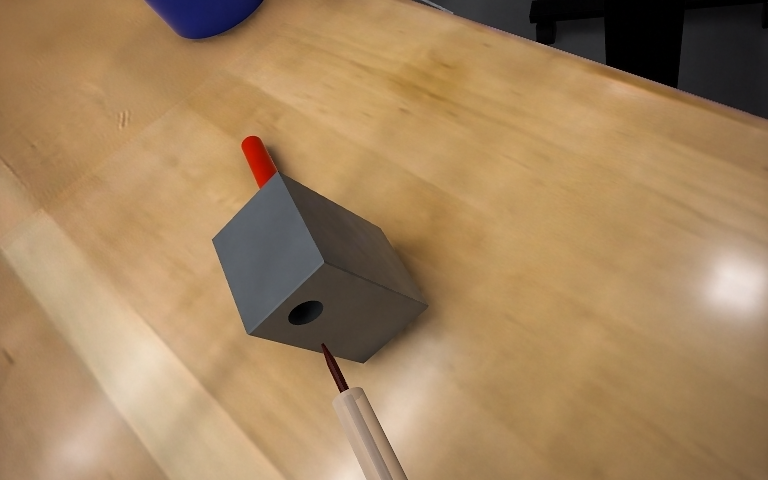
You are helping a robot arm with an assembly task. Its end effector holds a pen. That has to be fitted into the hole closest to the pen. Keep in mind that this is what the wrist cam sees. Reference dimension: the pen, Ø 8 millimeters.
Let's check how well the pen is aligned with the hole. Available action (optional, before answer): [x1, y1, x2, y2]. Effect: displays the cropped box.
[240, 260, 440, 460]
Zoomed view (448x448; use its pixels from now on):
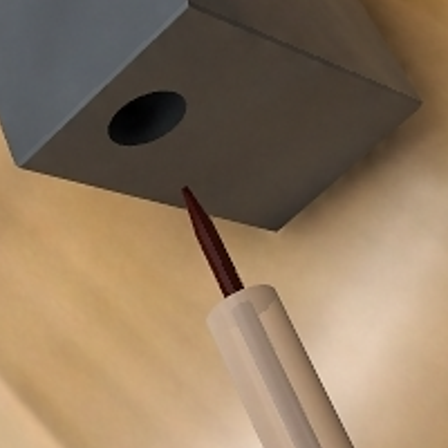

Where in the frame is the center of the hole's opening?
[147, 118]

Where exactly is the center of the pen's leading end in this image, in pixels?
[184, 188]

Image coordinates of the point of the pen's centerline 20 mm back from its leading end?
[256, 340]

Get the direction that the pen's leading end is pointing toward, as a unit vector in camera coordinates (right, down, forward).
[-0.43, -0.69, 0.58]

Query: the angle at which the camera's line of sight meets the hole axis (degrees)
57

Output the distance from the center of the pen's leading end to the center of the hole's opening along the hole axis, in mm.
9.7

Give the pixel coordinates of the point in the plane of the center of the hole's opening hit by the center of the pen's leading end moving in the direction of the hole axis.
[154, 123]

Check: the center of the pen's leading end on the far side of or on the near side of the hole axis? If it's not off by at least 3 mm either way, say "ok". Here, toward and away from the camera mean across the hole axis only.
ok

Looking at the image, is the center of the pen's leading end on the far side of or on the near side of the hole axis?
Far side
